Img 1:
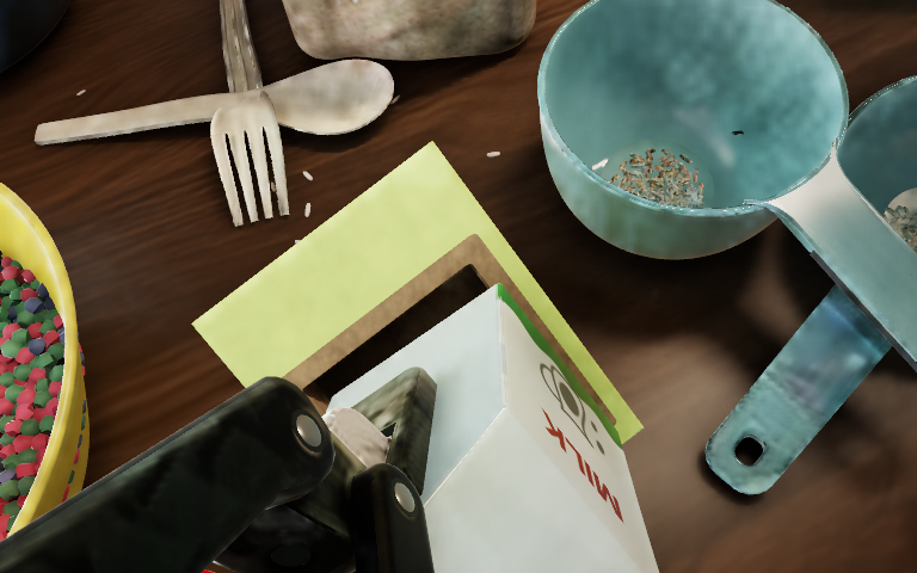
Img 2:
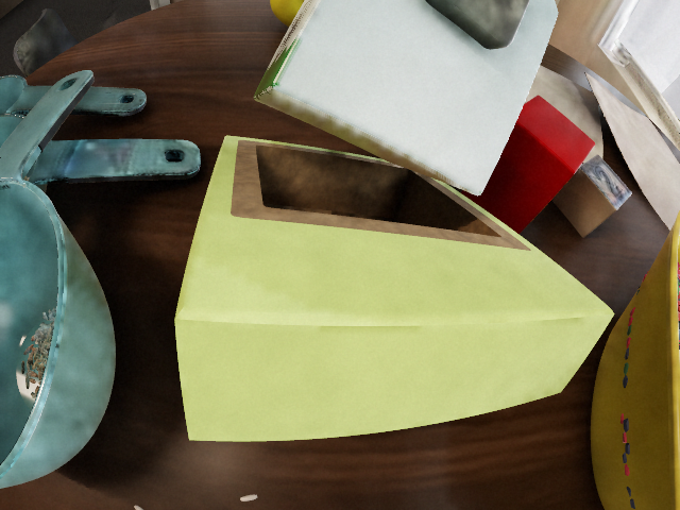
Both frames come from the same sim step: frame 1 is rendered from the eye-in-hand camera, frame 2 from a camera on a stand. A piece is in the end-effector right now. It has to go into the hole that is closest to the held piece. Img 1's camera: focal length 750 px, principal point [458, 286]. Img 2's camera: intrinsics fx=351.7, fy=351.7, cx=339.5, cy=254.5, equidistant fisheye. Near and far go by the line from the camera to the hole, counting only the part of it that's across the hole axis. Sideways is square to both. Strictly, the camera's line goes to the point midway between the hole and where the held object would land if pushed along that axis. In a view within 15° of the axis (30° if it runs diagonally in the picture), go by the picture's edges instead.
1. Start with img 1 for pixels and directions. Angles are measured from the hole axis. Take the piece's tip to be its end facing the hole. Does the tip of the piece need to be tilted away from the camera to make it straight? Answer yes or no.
yes

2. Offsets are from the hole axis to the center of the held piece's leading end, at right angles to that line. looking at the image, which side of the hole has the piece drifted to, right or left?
right

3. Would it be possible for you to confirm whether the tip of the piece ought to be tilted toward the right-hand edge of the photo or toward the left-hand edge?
It ought to be tilted toward the left-hand edge.

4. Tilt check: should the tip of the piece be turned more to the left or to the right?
left

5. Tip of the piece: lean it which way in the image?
Left
